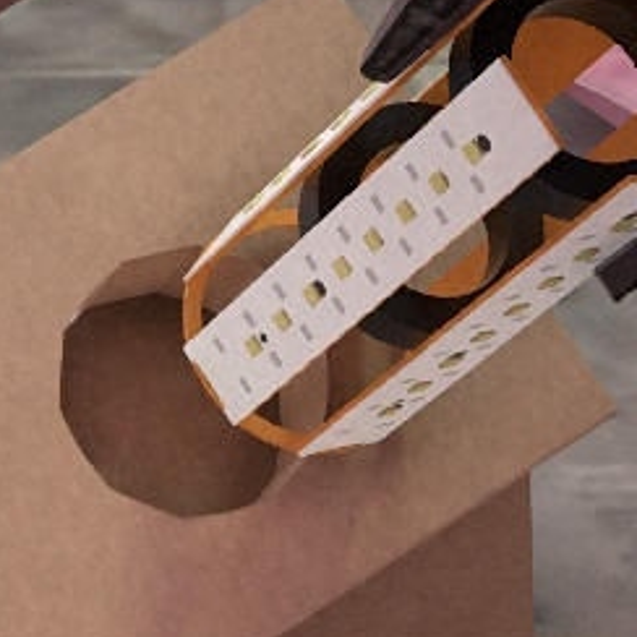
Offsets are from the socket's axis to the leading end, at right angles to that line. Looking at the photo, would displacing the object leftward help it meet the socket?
Yes
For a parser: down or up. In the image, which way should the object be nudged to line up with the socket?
down
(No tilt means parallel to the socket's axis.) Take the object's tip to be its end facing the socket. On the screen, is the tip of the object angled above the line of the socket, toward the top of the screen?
No
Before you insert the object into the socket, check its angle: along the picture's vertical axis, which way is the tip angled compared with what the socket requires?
Down
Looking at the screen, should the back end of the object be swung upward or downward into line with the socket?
downward
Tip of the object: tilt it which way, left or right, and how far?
12° to the right
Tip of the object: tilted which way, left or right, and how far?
12° to the left
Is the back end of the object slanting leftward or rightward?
It slants rightward.
